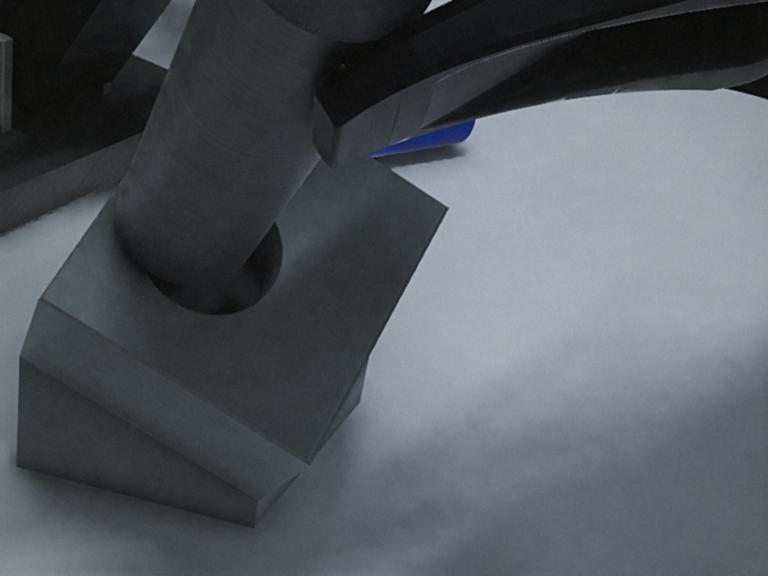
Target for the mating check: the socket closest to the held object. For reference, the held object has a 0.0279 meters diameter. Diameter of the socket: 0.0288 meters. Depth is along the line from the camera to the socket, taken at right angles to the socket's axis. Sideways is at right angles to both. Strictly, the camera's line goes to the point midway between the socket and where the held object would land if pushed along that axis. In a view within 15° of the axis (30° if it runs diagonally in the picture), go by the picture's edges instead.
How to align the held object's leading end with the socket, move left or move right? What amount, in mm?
7 mm right
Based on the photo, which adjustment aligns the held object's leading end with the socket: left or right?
Right
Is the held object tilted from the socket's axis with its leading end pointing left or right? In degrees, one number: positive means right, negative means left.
0.3
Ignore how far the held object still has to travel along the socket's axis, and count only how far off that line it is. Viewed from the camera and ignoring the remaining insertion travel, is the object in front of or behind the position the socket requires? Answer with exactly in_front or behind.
behind
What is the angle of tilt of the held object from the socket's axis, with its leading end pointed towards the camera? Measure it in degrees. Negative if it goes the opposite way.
-0.5
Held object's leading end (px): [187, 220]
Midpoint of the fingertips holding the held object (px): [265, 15]
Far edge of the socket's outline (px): [245, 189]
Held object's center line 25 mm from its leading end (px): [214, 170]
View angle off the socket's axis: 24.3 degrees
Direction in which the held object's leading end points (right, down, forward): [-0.33, 0.31, 0.89]
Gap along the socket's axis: 1 mm
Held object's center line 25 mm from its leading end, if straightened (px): [215, 169]
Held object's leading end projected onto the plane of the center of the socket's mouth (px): [186, 222]
